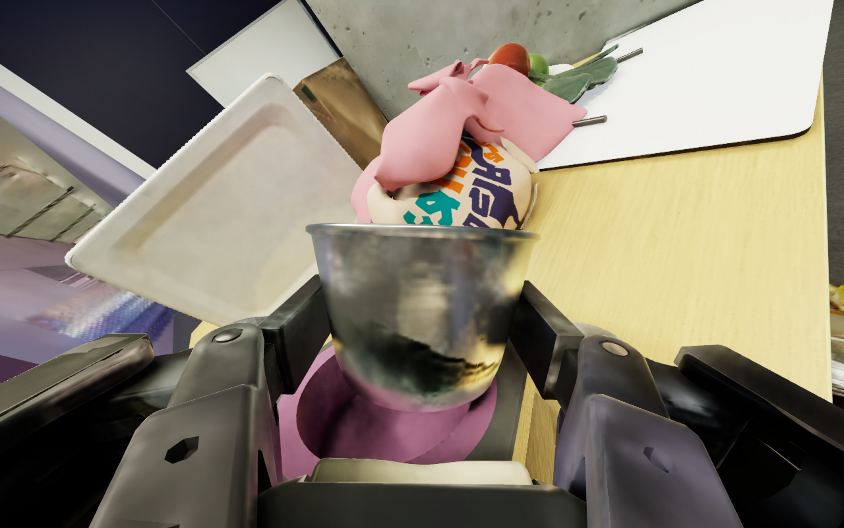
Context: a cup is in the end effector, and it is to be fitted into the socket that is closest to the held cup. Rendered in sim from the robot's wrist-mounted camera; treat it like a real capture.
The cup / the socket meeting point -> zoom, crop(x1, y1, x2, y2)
crop(210, 88, 650, 528)
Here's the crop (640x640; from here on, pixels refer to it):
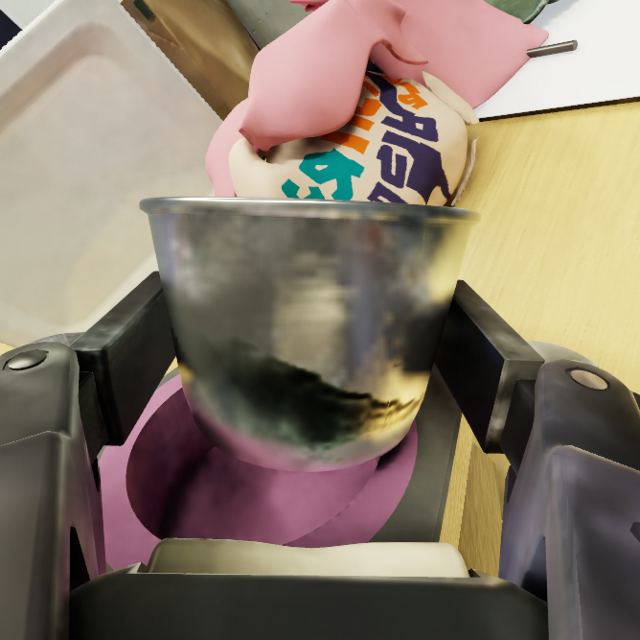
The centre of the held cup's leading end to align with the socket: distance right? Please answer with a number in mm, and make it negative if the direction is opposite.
-13
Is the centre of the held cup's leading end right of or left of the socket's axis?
right
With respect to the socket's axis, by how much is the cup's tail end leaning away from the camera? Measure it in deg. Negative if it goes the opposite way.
10
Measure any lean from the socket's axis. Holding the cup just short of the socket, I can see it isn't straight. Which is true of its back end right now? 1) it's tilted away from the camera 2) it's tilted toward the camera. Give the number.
1
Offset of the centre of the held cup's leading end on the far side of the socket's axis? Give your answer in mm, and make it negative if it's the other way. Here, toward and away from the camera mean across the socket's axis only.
-7
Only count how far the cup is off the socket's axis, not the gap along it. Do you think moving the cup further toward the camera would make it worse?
Yes
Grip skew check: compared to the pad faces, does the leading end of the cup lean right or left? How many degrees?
0°
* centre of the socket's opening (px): (260, 420)
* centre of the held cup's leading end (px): (302, 403)
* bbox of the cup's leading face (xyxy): [193, 362, 410, 477]
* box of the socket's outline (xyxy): [127, 351, 385, 554]
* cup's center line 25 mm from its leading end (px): (306, 313)
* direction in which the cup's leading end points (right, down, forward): [-0.04, 0.99, 0.09]
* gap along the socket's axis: 8 mm
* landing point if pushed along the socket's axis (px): (306, 426)
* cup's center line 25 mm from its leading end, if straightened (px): (291, 320)
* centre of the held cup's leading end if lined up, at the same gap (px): (255, 397)
